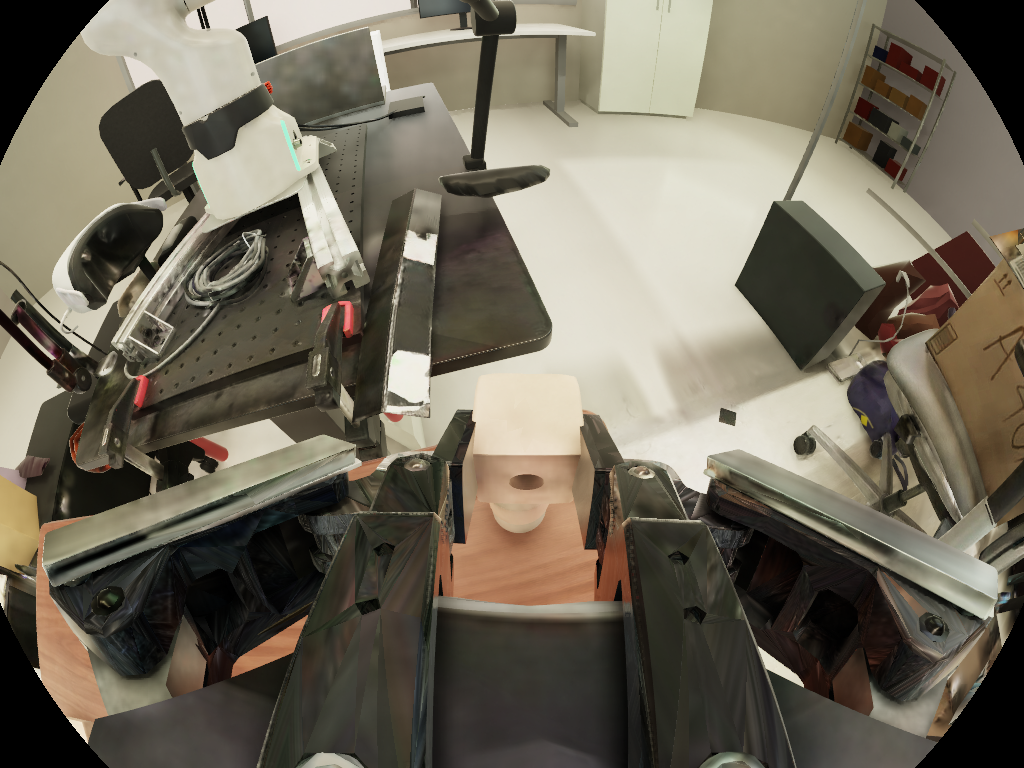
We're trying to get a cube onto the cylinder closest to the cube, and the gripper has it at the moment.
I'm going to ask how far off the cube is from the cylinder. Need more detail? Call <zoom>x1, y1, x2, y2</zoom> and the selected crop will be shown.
<zoom>420, 370, 610, 560</zoom>
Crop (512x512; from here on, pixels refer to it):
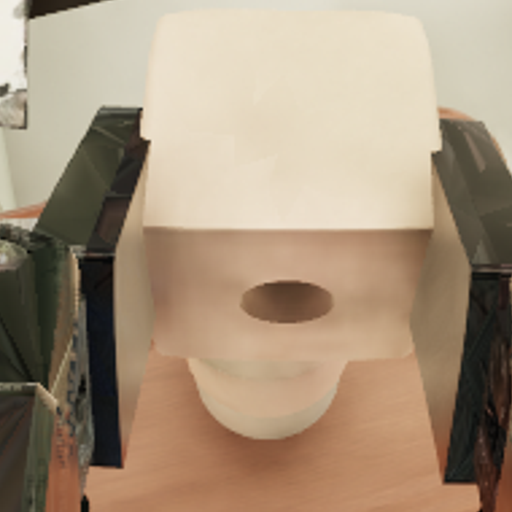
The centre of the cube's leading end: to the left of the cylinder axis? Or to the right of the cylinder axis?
right
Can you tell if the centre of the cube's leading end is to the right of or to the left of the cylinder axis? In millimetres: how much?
right, 3 mm
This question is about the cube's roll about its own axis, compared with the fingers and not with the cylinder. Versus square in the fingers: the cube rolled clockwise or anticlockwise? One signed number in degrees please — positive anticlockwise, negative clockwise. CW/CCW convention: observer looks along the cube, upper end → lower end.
1
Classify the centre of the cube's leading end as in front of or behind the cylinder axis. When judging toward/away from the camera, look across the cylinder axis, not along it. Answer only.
in front
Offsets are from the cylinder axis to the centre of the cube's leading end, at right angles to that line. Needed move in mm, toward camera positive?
-5 mm
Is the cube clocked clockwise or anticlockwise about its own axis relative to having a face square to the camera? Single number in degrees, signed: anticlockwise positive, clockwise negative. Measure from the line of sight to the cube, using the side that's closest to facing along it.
2
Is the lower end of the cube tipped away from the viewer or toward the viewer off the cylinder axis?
toward
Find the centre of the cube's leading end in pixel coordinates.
(284, 258)
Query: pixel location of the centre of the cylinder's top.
(264, 285)
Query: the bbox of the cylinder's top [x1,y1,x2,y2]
[165, 195, 363, 382]
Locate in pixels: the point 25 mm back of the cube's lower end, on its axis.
(290, 138)
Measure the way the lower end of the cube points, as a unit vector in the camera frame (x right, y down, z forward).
[0.01, 0.67, 0.75]
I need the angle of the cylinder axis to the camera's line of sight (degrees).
19°
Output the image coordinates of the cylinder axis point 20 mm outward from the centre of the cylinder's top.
(261, 235)
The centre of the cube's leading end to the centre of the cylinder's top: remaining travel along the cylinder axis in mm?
25 mm
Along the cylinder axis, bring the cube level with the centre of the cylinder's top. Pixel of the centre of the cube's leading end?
(284, 318)
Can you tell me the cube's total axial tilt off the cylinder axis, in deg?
9°
